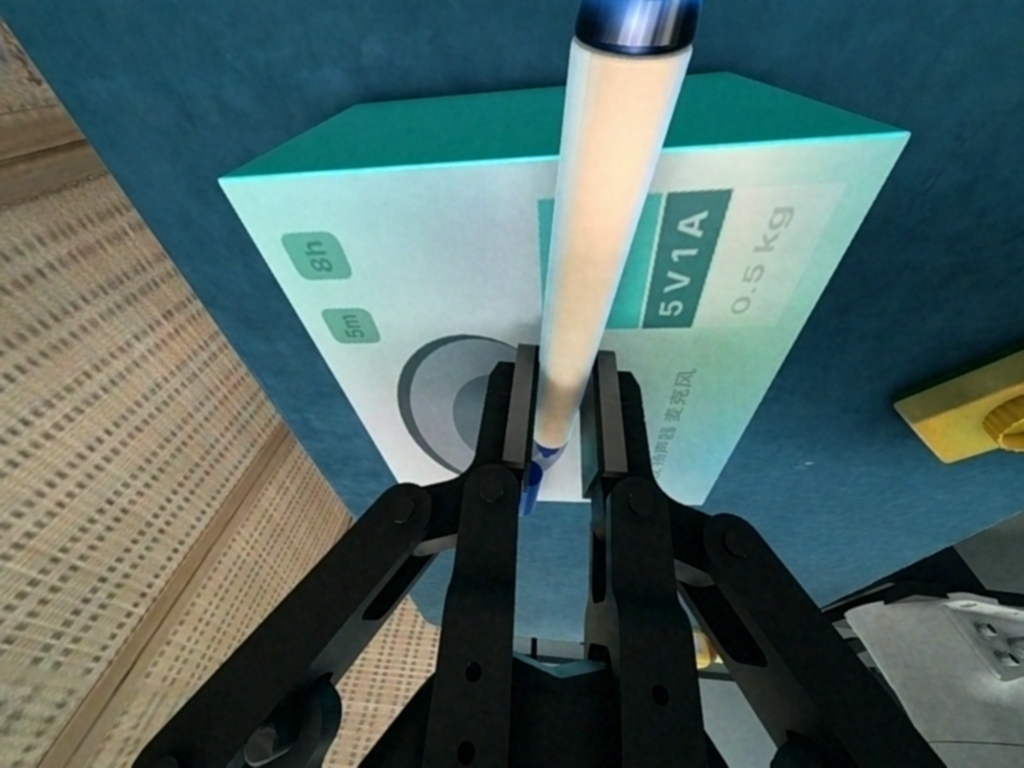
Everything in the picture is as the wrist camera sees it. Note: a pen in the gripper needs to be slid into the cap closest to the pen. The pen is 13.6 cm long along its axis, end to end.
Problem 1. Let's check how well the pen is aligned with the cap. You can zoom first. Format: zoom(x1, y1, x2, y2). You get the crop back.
zoom(480, 370, 600, 490)
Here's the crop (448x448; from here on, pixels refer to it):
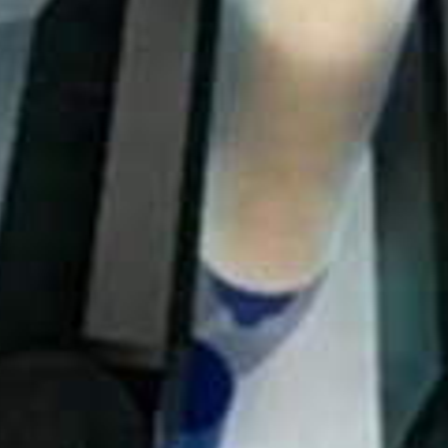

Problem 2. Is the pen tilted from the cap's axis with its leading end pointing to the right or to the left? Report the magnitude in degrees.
right, 1°

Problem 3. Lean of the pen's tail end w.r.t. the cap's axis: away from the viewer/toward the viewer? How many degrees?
toward, 12°

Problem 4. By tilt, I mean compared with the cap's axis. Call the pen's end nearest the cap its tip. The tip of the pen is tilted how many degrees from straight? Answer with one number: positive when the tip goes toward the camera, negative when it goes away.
-12°

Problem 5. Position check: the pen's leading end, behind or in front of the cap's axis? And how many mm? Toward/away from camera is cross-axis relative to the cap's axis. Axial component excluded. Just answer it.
behind, 2.9 mm

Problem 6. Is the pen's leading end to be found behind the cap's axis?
yes
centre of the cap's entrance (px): [176, 382]
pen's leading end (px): [247, 312]
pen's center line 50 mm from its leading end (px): [296, 77]
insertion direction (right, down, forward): [-0.06, 0.71, 0.70]
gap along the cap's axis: 13.0 mm
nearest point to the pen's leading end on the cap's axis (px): [186, 321]
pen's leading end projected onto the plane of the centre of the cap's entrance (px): [234, 374]
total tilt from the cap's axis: 12°
